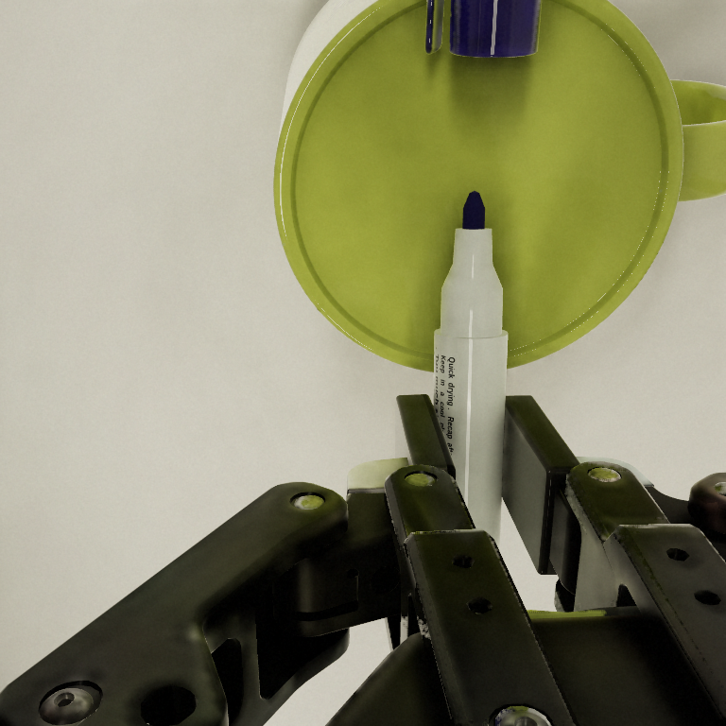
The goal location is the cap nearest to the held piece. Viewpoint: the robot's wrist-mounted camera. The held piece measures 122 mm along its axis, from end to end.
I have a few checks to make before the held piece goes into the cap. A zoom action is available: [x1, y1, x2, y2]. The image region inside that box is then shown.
[290, 0, 640, 350]
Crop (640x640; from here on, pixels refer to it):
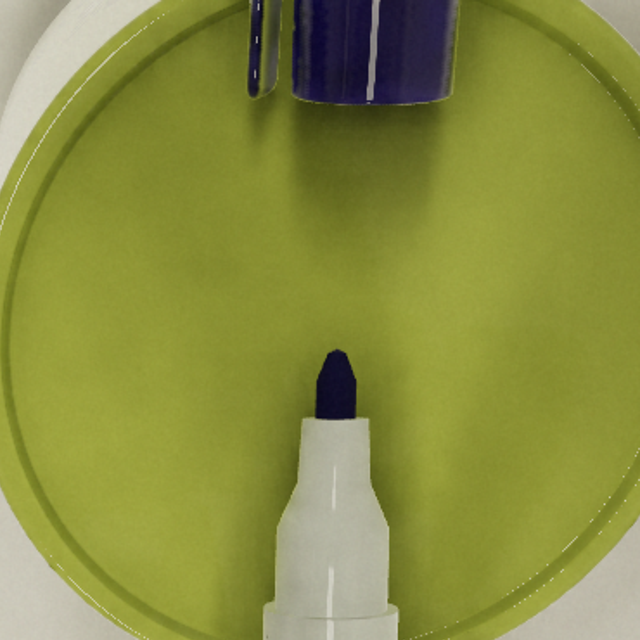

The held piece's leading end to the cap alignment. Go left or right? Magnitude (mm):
right, 2.1 mm

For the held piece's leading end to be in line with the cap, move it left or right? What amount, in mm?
right, 2.1 mm

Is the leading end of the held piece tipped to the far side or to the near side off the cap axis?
far side

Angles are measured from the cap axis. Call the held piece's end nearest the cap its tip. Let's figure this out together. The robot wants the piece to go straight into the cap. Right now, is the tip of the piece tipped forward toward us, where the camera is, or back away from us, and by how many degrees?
Back away from us, 15 degrees.

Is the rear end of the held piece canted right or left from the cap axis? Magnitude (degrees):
right, 2°

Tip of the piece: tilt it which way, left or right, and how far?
2° to the right

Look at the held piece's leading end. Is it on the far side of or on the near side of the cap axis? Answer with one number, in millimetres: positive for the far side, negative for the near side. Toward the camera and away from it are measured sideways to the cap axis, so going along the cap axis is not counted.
3.9

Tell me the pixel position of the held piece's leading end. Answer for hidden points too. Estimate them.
[337, 348]

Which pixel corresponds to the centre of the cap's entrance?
[371, 95]

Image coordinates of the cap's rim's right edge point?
[440, 95]

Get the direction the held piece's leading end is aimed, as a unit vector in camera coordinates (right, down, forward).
[-0.01, -0.98, -0.22]

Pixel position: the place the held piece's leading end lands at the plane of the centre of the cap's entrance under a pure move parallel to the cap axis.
[350, 90]

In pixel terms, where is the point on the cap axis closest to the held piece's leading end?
[356, 359]
